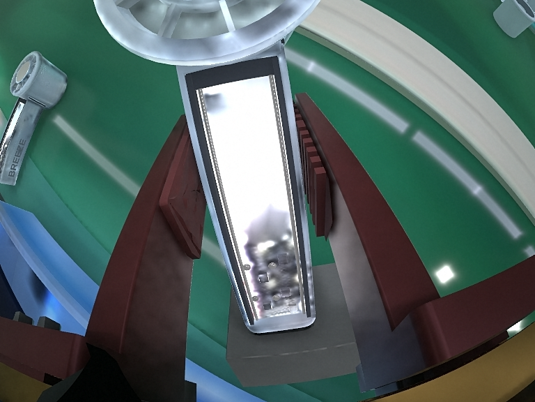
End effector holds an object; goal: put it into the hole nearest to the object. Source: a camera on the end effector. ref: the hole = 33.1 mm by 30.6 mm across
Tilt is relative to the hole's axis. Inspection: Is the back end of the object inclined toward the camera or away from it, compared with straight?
The back end is inclined 6° away from the camera.

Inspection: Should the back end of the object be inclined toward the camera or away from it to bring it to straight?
The back end should be inclined 6° toward the camera.

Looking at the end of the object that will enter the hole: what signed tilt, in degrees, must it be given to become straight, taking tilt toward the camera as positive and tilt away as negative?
-6°

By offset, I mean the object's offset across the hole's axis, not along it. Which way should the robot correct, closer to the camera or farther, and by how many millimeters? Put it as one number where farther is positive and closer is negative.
+3.3 mm

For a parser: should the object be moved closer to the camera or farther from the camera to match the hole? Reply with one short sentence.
It should be moved farther from the camera.

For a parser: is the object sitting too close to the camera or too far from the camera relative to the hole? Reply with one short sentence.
It is too close to the camera.

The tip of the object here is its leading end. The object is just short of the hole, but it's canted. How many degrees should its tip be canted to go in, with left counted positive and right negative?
+2°
